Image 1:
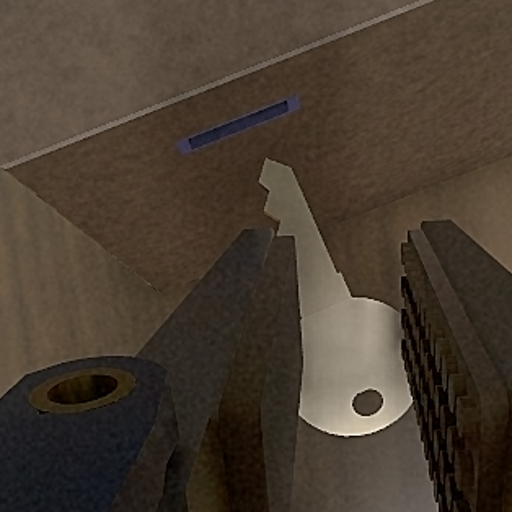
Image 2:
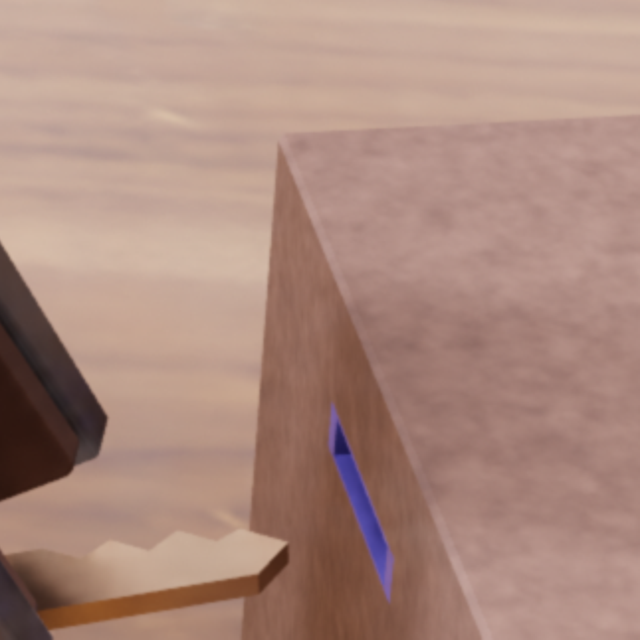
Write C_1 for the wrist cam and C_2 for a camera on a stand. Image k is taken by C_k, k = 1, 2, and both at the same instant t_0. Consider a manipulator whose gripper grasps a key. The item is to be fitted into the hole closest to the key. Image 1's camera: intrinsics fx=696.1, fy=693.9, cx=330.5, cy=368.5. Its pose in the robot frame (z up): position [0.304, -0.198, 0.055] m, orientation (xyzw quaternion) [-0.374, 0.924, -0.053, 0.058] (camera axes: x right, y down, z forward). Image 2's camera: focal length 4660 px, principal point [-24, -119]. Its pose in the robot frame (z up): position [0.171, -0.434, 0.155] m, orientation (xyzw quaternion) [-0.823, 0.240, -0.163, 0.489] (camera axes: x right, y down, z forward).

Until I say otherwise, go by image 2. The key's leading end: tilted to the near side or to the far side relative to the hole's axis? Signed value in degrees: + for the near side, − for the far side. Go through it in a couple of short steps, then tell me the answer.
If it were straight, the key would be seen about 78° from end-on
It's seen about 81° from end-on
Its rear end leans 81 - 78 = 3° to the far side, so its leading end points to the near side
So: 3
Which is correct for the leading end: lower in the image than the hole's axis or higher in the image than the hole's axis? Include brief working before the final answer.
Leading end at [289, 554], hole at [360, 500]
Gap along the axis ≈ 5.6 mm
Pushed straight in, it lands at [364, 549]
Its miss has a component of 48.9 px toward the bottom of the picture
Scale that way ≈ 13.76 px/mm
Offset = 48.9 / 13.76 = 3.6 mm
So: lower
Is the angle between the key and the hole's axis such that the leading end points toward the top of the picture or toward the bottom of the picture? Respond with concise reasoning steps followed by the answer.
Leading end at [289, 554]
10 mm back along its center line: [154, 574]
If it were straight, that would be at [154, 563]
The difference has a component of 11.9 px toward the bottom of the picture
At about 13.88 px/mm, that's 11.9 / 13.88 = 0.9 mm
Its rear end leans asin(0.9 / 10) = 5° that way, so its leading end points toward the top of the picture
So: up
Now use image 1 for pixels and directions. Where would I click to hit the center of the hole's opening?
[238, 125]
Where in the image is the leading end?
[267, 159]
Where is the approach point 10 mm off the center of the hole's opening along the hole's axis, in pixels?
[260, 182]
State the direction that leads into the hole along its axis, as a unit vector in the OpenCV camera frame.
[-0.36, -0.92, 0.16]
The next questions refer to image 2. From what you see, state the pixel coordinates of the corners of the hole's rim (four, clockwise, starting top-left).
[336, 418], [387, 547], [384, 585], [333, 455]
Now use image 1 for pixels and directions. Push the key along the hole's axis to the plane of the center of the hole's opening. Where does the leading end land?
[255, 128]
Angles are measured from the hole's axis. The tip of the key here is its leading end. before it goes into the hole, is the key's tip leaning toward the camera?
yes
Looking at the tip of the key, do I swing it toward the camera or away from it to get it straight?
Away
